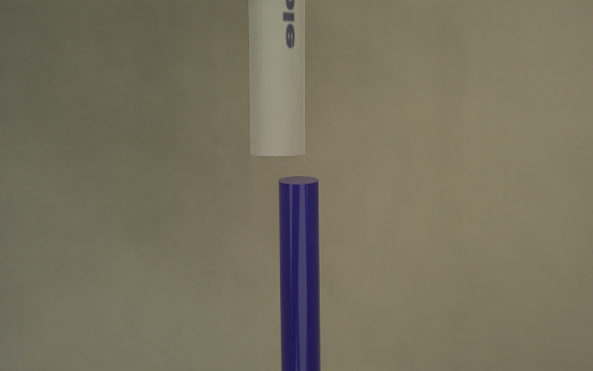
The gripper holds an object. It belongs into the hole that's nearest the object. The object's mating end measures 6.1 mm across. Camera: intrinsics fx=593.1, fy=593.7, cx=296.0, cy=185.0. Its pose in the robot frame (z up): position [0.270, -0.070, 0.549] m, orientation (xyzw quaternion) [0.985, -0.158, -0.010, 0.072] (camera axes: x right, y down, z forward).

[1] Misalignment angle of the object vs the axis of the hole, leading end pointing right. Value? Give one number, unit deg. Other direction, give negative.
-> -1
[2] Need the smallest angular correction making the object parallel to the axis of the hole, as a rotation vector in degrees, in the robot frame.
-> [-4, 1, -1]
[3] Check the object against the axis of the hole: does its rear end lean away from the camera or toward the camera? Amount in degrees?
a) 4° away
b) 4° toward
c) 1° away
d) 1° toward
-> a
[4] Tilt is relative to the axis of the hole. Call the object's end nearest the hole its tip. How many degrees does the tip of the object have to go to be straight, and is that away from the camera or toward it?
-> 4°, away from the camera
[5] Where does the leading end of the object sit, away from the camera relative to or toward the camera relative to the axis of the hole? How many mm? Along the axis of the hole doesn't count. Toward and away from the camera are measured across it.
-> 2.9 mm toward
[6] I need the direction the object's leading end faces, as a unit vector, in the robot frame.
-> [0.30, 0.95, 0.06]
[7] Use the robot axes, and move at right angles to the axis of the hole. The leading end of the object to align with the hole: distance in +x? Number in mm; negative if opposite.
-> -3.0
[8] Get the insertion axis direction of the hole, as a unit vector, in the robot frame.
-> [0.31, 0.95, -0.01]
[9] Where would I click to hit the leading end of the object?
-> (298, 180)
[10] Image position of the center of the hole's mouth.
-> (277, 153)
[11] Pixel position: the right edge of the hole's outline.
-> (300, 153)
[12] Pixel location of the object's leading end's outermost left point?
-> (278, 180)
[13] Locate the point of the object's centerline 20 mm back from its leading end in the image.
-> (300, 306)
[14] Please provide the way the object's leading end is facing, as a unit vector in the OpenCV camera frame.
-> [-0.01, -0.98, -0.21]
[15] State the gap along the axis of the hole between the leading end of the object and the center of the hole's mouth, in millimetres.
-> 3.7
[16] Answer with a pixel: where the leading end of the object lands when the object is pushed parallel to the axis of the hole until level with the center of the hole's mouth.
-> (298, 155)
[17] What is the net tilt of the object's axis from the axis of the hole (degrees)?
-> 4
